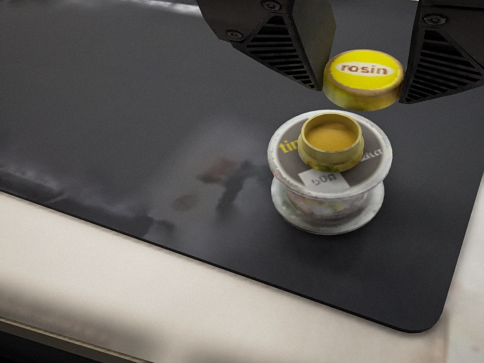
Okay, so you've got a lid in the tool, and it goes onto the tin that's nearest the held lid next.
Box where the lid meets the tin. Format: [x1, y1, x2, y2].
[250, 30, 430, 210]
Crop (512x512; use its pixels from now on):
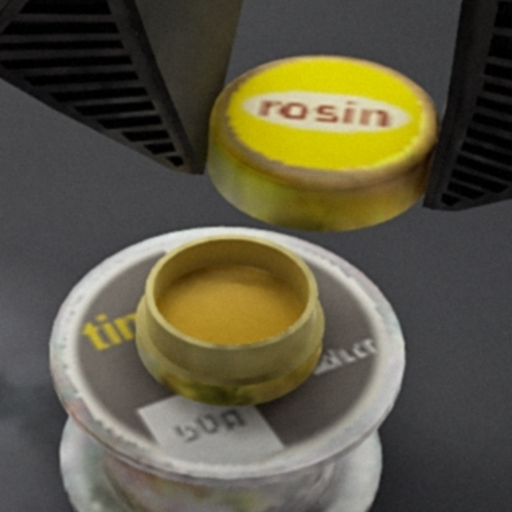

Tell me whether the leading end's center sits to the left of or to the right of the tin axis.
Right

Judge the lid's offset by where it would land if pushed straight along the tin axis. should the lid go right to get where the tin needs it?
no

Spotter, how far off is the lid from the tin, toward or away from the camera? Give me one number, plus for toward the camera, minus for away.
+3 mm

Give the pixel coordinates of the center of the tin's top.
[230, 289]

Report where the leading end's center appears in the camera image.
[317, 161]

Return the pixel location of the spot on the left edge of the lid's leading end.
[207, 156]

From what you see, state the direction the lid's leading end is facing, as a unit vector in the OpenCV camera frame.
[0.10, 0.66, 0.74]

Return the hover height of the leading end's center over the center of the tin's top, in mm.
27

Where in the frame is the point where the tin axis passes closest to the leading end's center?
[238, 146]

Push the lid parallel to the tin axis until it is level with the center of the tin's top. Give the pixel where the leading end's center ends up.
[301, 306]
